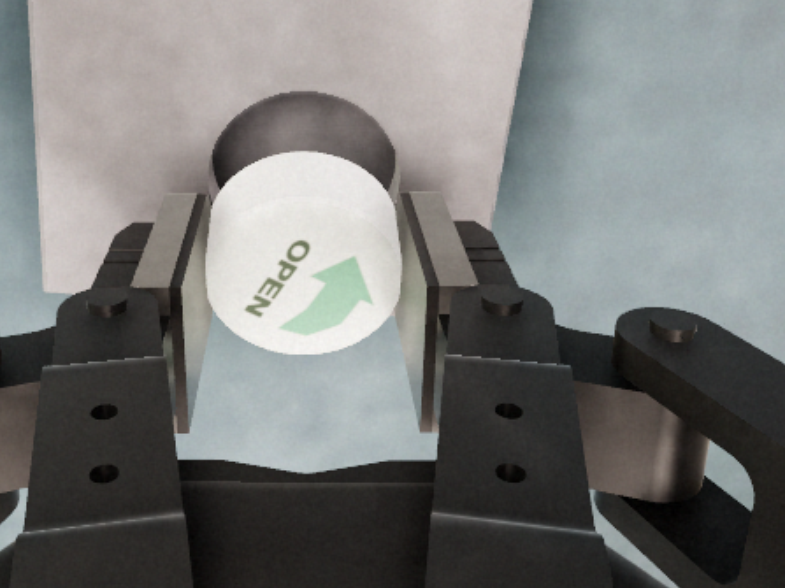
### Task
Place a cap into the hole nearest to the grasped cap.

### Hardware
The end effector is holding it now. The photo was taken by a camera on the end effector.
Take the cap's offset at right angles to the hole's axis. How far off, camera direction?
6.2 mm too far from the camera.
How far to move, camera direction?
6.2 mm toward the camera.
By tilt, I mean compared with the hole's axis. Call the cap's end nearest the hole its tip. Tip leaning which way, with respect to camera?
Toward the camera.
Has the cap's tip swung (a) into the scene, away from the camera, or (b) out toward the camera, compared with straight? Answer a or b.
b
